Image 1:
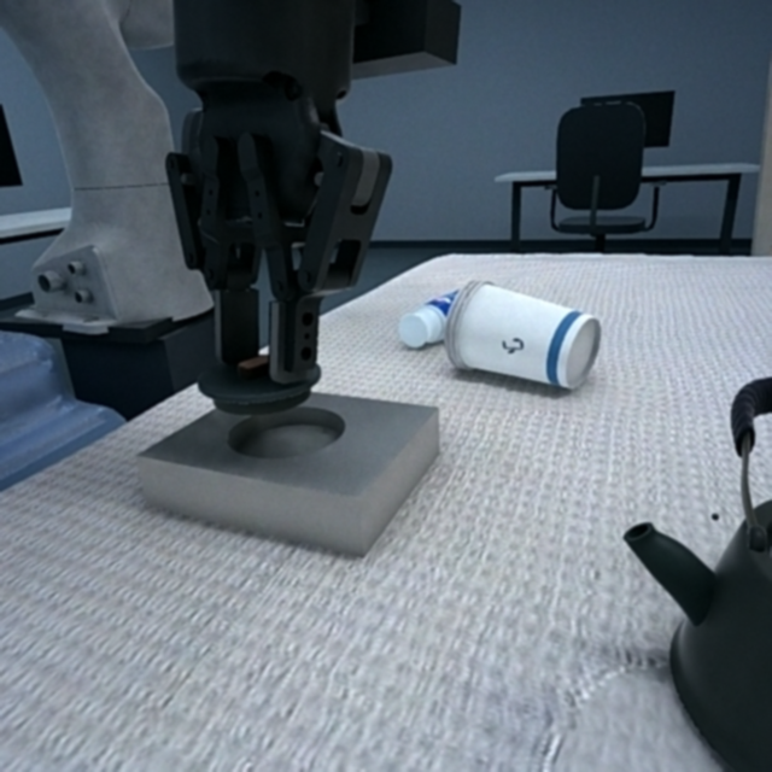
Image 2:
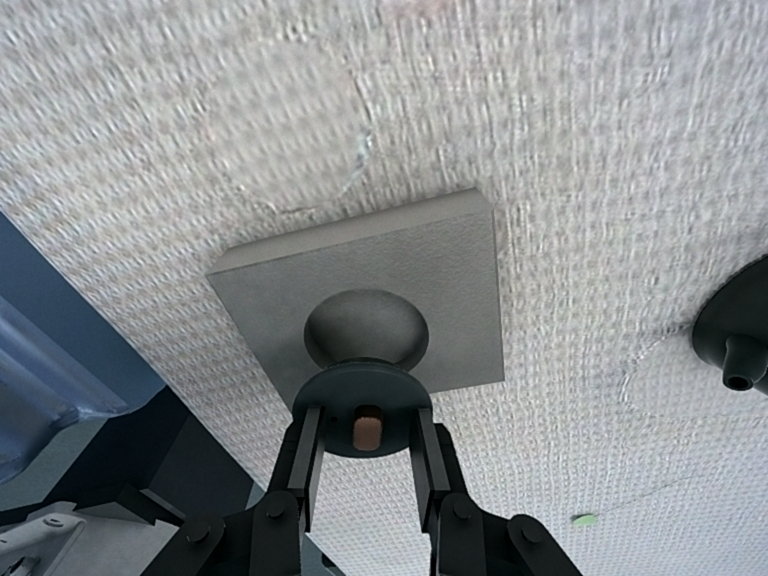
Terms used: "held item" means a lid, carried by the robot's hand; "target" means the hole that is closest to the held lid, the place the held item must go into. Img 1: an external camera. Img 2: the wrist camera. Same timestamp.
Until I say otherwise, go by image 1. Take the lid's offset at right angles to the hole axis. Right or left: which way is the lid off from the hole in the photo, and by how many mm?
Left, 10 mm
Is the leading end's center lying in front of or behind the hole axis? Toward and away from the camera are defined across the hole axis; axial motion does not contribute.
In front
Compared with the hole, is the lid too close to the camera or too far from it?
Too close
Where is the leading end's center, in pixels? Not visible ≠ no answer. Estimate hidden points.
(262, 396)
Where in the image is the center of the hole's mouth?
(286, 430)
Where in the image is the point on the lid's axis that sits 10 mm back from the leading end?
(260, 377)
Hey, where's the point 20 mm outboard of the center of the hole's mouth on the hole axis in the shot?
(282, 395)
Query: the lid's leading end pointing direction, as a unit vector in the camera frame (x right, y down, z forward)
[0.03, 0.93, 0.36]
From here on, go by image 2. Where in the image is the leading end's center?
(363, 395)
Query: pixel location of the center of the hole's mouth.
(366, 340)
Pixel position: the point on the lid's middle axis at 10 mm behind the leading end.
(363, 413)
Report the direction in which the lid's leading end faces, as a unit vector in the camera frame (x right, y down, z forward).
[-0.03, -0.53, 0.85]
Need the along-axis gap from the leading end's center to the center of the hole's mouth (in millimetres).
24
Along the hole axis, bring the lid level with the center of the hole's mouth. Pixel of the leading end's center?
(365, 358)
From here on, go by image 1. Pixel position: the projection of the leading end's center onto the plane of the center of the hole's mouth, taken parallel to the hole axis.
(268, 438)
